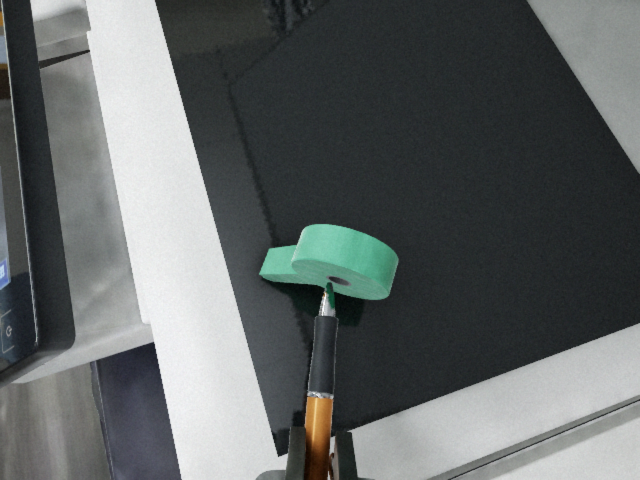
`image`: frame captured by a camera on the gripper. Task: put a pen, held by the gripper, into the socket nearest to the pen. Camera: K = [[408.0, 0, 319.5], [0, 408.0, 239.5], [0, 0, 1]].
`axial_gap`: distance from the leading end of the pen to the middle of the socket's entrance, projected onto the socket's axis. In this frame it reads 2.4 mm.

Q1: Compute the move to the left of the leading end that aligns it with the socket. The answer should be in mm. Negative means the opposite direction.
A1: -4.1
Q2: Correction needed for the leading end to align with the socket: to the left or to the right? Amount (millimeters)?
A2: 4.1 mm right
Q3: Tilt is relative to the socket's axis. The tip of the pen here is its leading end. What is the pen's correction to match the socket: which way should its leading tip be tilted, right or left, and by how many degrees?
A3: Right, 13 degrees
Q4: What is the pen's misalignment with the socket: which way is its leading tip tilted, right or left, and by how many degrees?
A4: Left, 13 degrees
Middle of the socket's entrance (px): (338, 280)
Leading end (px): (329, 282)
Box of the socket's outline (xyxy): [328, 276, 349, 285]
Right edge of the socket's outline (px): (349, 284)
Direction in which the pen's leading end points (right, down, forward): [0.09, -0.93, 0.36]
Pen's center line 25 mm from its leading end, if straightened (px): (314, 329)
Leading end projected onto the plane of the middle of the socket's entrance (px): (331, 278)
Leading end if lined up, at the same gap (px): (337, 285)
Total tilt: 13°
